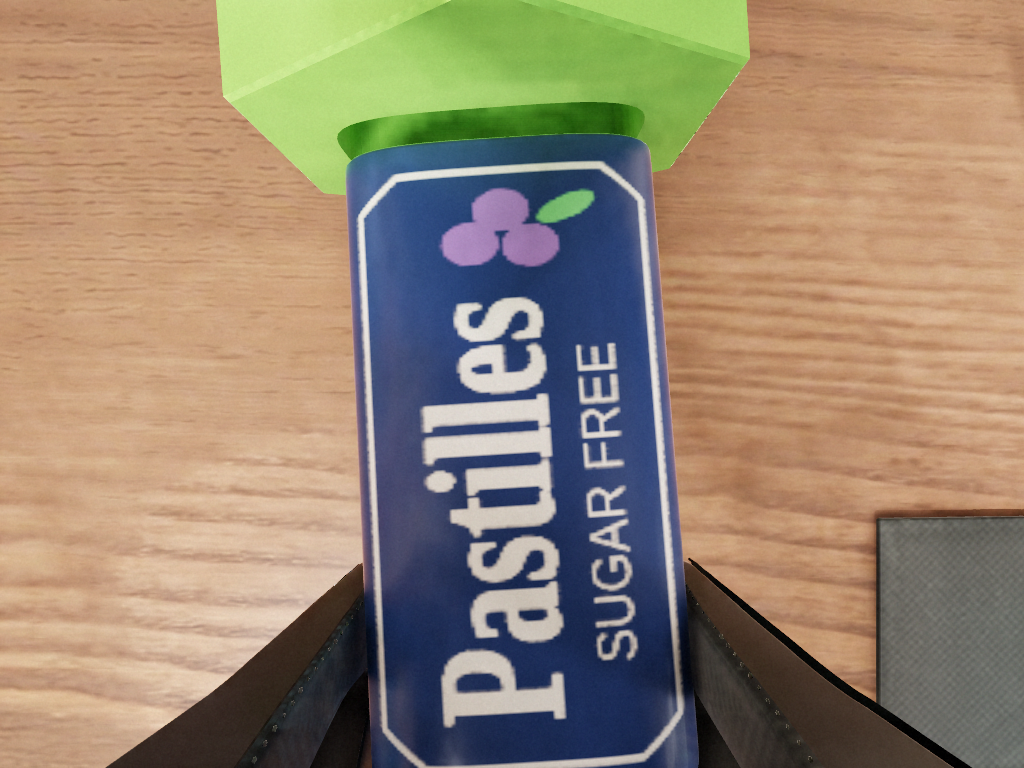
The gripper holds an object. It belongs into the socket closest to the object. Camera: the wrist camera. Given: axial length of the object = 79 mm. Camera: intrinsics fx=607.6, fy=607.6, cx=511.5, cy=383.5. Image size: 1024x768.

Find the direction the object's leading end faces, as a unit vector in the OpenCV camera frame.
[-0.06, -1.00, 0.07]

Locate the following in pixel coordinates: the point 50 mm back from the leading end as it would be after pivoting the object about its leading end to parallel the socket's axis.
(522, 526)

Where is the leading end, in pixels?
(498, 170)

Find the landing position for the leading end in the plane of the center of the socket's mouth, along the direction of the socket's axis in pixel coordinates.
(496, 137)

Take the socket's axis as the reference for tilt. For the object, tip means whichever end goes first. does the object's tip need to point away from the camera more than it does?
no

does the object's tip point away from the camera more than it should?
yes

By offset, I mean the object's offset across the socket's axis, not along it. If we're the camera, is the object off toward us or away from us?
toward us

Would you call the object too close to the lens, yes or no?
Yes

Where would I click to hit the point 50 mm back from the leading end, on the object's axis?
(520, 532)

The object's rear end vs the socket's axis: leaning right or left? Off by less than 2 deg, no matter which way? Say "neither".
neither

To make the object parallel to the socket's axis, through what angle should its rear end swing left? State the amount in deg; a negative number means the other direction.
0

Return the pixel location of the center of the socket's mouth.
(492, 142)

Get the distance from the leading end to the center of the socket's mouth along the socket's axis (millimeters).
4.6 mm

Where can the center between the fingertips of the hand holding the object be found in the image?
(526, 594)
